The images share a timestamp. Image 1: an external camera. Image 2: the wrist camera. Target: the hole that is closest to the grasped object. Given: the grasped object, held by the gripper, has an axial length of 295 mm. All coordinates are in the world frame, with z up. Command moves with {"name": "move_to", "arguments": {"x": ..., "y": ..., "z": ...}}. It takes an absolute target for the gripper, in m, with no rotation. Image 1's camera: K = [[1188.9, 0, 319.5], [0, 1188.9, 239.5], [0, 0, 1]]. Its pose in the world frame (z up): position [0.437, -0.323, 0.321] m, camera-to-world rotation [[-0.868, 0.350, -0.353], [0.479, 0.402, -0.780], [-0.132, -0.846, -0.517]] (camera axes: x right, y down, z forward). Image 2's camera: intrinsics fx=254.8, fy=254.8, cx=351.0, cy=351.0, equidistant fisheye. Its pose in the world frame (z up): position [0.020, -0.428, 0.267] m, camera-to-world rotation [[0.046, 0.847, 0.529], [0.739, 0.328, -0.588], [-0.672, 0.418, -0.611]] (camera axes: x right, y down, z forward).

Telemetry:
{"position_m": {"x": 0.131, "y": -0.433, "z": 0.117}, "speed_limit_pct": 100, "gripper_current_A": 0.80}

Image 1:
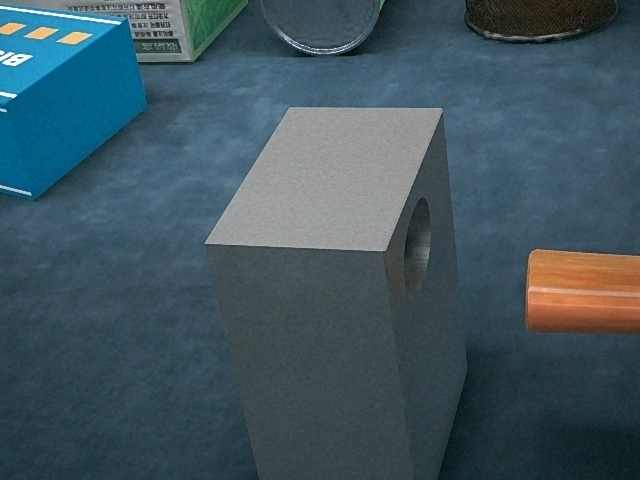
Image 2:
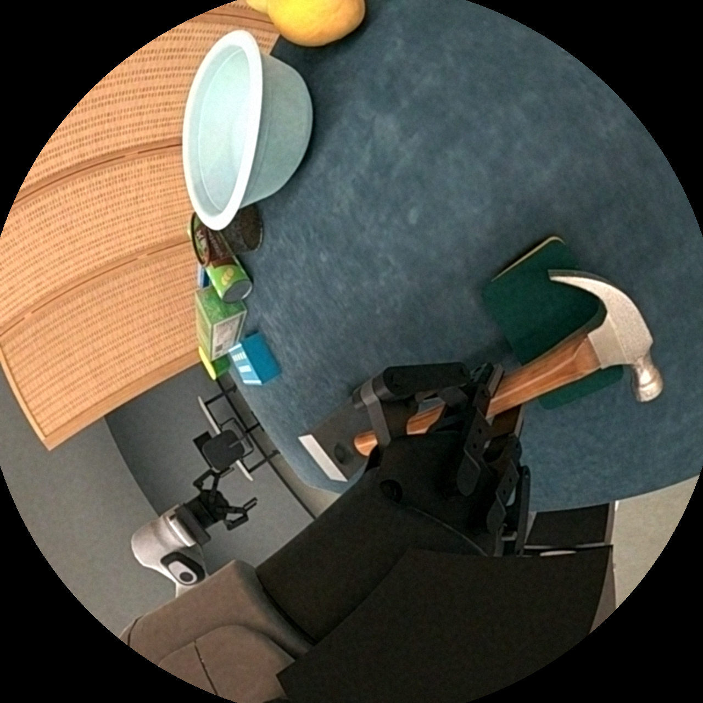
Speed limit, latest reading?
100%
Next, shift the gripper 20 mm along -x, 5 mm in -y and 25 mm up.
{"name": "move_to", "arguments": {"x": 0.111, "y": -0.438, "z": 0.142}}
